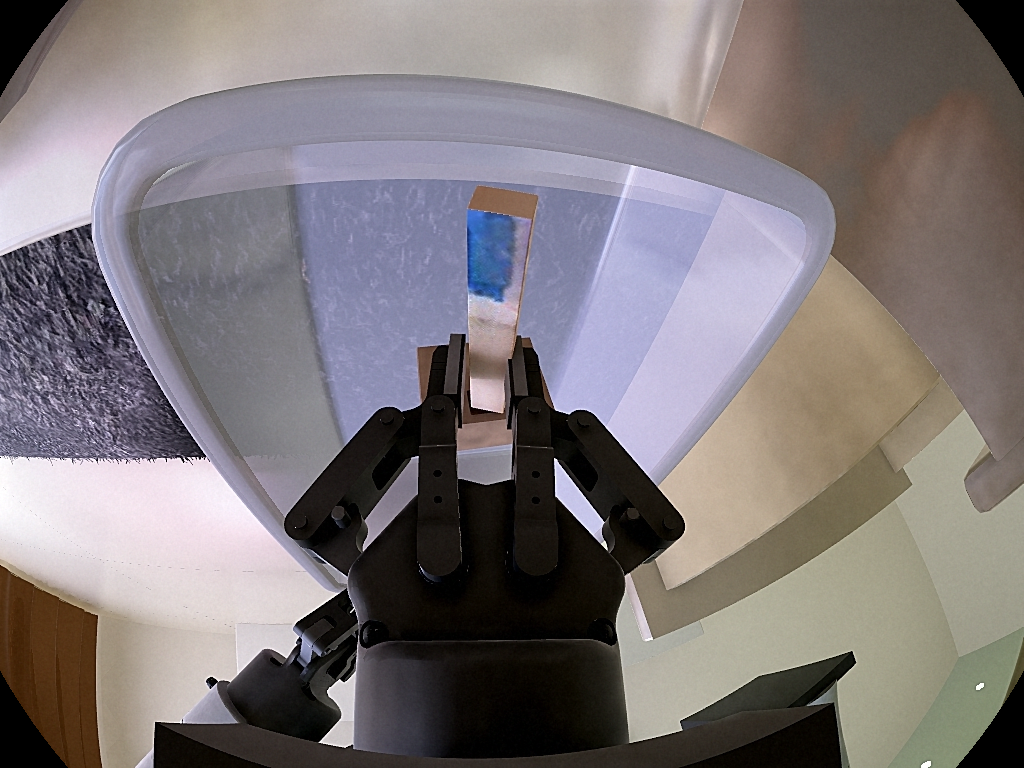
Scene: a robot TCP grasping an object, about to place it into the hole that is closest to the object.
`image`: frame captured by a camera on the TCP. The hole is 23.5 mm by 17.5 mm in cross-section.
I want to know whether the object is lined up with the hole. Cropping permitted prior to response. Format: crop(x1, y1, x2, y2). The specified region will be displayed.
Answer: crop(400, 290, 570, 460)
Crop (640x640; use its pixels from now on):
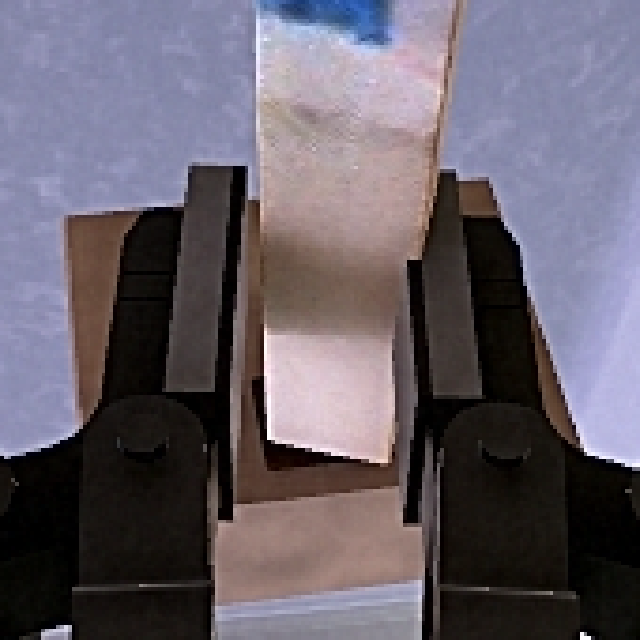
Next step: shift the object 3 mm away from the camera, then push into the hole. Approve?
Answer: Not yet. Swing the object's tail end 14.4 degrees away from the camera, pivoting on its leading end. Turn it 21.1 degrees counterclockwise, as seen from its tail end. Then make that move, and slide it straight in.
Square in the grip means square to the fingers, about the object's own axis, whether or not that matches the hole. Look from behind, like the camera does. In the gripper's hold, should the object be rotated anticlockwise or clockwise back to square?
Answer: It should be rotated anticlockwise by 11.4 degrees.
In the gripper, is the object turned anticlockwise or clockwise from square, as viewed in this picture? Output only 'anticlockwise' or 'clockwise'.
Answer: clockwise
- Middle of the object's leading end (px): (335, 417)
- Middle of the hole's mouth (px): (336, 415)
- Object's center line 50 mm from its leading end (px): (349, 240)
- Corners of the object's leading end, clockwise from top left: (284, 369), (404, 393), (388, 467), (266, 442)
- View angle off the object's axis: 24.3 degrees
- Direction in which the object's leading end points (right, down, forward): [-0.08, 0.45, 0.89]
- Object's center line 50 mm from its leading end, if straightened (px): (352, 159)
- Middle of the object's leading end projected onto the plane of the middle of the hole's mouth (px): (334, 430)
